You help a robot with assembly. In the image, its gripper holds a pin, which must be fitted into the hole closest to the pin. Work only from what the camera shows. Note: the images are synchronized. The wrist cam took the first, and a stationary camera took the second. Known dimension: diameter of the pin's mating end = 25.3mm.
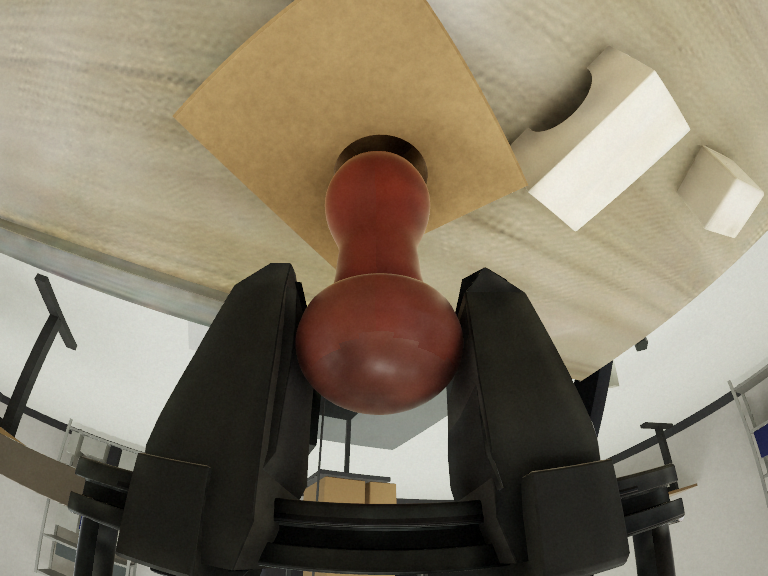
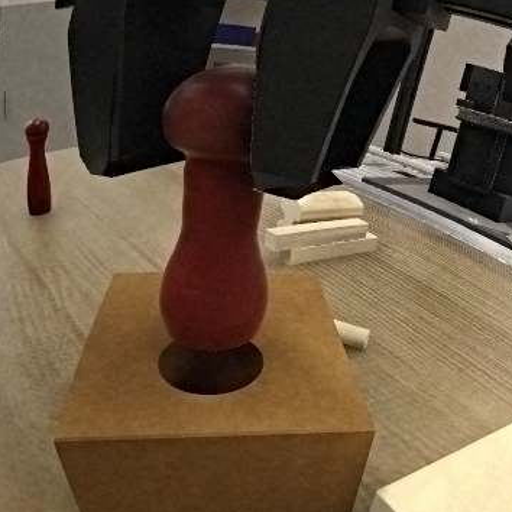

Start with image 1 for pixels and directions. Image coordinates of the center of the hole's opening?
(380,176)
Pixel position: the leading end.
(377,189)
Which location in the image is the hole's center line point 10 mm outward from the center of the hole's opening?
(380,196)
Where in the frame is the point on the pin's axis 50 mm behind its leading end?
(379,361)
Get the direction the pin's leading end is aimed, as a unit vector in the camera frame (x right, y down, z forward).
[-0.02, -0.74, 0.67]
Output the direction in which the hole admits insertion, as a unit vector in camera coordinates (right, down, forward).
[0.00, -0.75, 0.66]
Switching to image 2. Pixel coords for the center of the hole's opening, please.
(210,360)
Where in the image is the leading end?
(212,324)
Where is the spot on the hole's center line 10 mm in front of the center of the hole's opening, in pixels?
(211,324)
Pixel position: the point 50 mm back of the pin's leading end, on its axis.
(236,105)
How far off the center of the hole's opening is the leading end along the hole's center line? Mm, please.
9.1 mm
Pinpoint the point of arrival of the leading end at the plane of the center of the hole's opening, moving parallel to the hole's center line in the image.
(212,355)
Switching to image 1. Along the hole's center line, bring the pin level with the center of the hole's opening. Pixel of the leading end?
(377,171)
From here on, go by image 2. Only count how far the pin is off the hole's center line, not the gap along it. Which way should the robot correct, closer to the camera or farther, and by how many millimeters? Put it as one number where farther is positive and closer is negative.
-1.9 mm
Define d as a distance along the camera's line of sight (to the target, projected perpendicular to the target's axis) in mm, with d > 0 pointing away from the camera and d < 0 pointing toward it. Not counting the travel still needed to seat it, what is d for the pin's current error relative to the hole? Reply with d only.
1.9
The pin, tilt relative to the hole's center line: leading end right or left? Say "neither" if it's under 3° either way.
neither
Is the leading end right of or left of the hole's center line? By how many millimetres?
right, 0.3 mm
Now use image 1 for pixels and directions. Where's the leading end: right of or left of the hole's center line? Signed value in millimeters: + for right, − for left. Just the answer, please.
-0.8
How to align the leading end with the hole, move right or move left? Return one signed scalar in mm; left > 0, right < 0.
-0.8
